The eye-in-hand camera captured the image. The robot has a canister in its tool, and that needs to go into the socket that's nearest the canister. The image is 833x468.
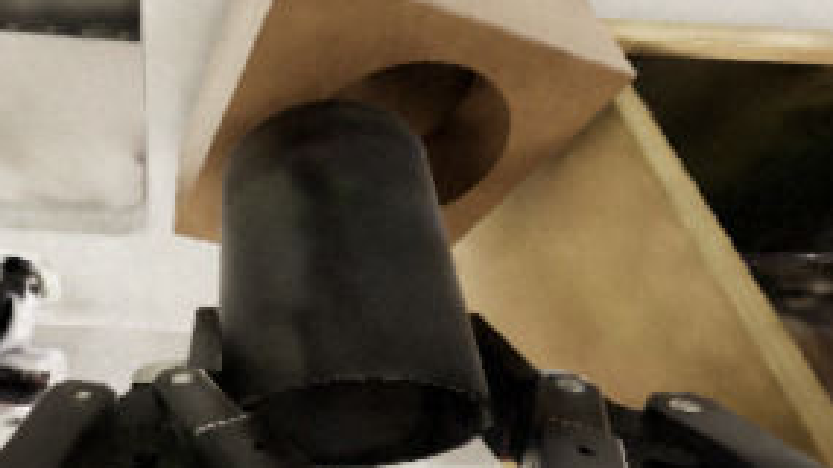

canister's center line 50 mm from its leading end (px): (336, 311)
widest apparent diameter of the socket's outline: 225 px
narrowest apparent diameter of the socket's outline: 151 px
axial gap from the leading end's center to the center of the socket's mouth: 1.9 mm

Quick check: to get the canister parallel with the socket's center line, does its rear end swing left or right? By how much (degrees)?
right, 1°
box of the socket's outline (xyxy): [292, 61, 510, 222]
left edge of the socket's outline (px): (293, 177)
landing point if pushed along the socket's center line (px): (320, 172)

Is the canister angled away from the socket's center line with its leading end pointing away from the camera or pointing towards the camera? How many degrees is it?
towards, 1°
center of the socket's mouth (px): (397, 154)
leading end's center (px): (321, 176)
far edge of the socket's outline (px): (404, 219)
